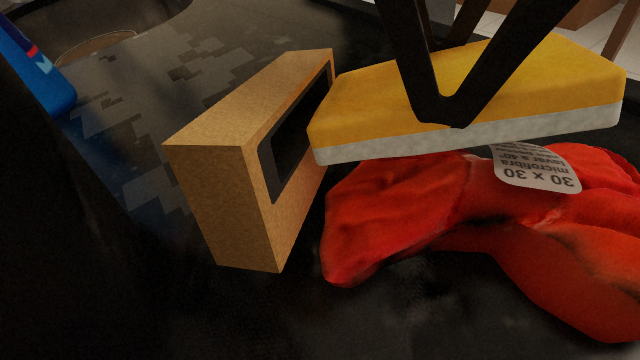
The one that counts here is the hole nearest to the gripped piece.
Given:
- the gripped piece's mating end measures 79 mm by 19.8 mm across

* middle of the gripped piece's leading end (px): (328, 114)
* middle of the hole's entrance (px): (307, 117)
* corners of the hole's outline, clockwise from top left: (326, 67), (330, 104), (281, 187), (269, 137)
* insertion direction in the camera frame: [-0.96, -0.04, 0.28]
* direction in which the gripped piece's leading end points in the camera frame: [-0.93, 0.12, 0.34]
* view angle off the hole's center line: 71 degrees
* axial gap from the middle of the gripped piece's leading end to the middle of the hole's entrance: 0.003 m
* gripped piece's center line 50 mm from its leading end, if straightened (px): (430, 112)
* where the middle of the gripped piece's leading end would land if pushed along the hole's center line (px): (322, 114)

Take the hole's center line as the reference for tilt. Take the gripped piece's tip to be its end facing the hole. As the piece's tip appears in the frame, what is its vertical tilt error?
Tip tilted down

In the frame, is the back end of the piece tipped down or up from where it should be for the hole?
up

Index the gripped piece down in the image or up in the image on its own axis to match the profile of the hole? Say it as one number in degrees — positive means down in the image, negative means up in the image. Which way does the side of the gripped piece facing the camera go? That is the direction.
+1

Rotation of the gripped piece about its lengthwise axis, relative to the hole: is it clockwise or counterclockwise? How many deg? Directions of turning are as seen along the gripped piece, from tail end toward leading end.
clockwise, 1 degree

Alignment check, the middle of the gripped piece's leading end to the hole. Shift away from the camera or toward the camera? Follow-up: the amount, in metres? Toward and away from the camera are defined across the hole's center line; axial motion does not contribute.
toward, 0.023 m

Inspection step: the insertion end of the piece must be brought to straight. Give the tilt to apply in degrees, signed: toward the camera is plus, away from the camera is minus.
2°
